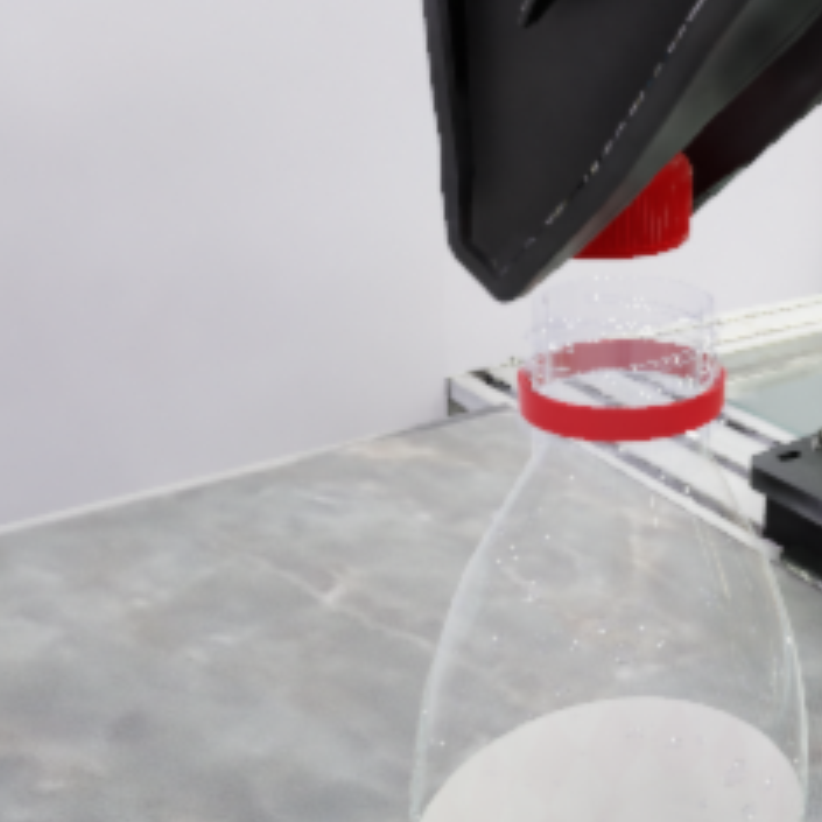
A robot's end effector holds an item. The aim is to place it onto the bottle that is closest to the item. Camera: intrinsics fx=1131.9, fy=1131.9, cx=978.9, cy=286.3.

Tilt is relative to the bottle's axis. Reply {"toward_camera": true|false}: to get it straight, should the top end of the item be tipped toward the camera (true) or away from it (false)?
{"toward_camera": false}

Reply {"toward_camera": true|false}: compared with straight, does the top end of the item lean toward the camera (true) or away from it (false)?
{"toward_camera": true}

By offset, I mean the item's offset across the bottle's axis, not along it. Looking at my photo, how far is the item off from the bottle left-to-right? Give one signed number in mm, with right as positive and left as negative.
-5 mm

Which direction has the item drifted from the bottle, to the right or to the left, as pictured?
It has drifted to the left.

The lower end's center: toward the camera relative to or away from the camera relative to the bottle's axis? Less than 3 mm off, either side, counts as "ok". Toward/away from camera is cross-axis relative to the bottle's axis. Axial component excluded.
Away

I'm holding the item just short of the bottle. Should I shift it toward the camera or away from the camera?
I should shift it toward the camera.

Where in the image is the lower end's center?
(585, 227)

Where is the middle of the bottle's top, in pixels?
(625, 298)

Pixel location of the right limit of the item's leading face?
(689, 233)

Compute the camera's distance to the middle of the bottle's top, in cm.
16.5 cm

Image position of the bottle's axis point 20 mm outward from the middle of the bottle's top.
(628, 156)

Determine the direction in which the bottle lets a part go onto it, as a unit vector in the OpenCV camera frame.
[-0.10, 0.96, 0.27]

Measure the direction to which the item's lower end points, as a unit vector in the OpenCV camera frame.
[-0.15, 0.94, 0.31]

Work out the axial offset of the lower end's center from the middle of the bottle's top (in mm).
8

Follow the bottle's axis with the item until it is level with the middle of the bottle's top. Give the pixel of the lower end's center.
(585, 284)
